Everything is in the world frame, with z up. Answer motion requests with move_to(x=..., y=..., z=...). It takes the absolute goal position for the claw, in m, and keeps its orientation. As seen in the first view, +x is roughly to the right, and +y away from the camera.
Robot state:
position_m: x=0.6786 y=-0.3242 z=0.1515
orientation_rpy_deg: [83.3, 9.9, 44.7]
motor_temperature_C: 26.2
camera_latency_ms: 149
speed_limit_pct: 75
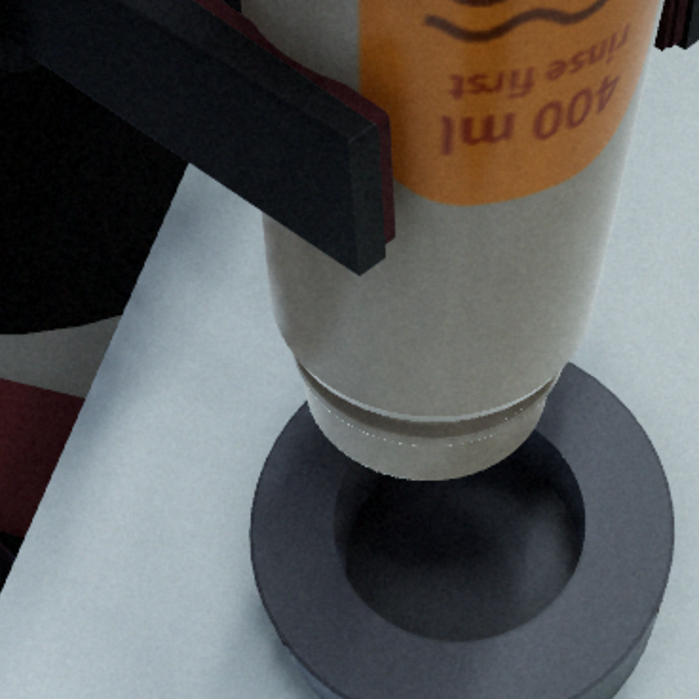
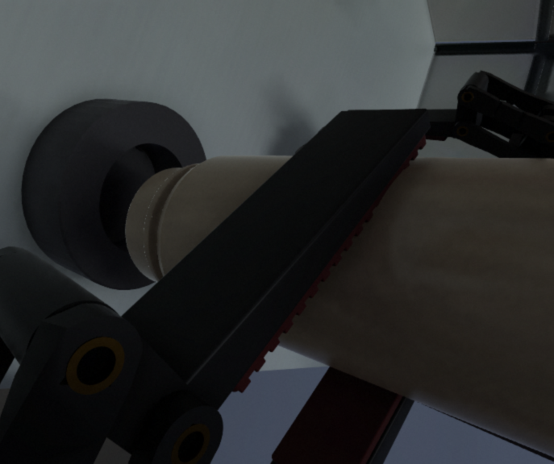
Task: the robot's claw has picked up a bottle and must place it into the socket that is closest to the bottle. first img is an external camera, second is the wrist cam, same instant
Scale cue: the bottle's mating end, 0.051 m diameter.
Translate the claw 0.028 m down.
move_to(x=0.6786, y=-0.3242, z=0.1235)
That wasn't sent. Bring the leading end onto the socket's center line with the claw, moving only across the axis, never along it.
move_to(x=0.6836, y=-0.3395, z=0.1515)
